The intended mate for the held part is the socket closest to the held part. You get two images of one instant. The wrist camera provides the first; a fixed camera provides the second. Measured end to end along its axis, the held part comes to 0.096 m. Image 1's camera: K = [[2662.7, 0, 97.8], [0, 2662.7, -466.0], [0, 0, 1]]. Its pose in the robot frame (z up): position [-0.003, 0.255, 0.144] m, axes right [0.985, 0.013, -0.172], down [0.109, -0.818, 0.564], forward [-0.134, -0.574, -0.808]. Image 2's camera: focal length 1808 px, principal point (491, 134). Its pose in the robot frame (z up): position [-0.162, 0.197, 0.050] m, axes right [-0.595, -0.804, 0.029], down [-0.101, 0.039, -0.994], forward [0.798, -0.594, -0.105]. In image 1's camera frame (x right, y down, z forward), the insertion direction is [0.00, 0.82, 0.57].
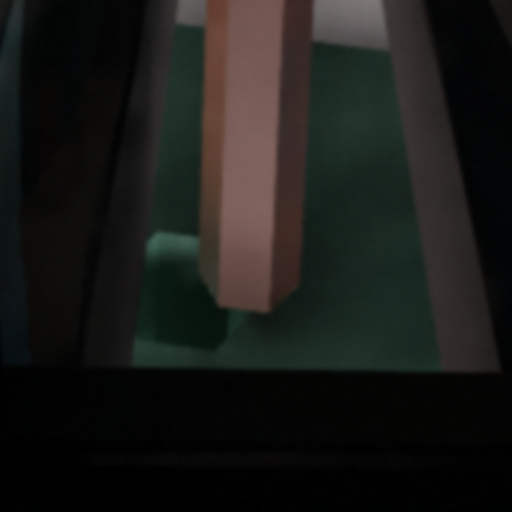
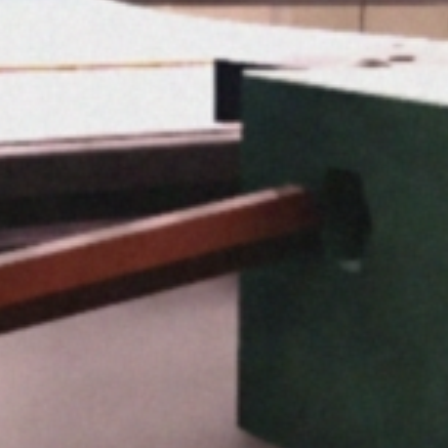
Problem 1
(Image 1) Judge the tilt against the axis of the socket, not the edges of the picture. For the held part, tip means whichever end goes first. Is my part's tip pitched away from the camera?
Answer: No.

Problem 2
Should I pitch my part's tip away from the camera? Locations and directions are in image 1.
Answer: Yes.
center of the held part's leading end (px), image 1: (248, 282)
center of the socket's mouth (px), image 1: (185, 290)
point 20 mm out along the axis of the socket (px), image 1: (192, 88)
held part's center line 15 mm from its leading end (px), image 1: (256, 108)
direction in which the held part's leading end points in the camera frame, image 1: [-0.01, 0.89, 0.45]
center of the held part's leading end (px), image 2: (306, 216)
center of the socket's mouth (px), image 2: (342, 218)
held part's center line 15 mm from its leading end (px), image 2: (169, 251)
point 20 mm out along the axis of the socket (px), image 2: (152, 234)
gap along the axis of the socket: 1.4 mm
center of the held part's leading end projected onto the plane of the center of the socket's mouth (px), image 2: (319, 215)
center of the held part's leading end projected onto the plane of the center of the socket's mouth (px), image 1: (247, 295)
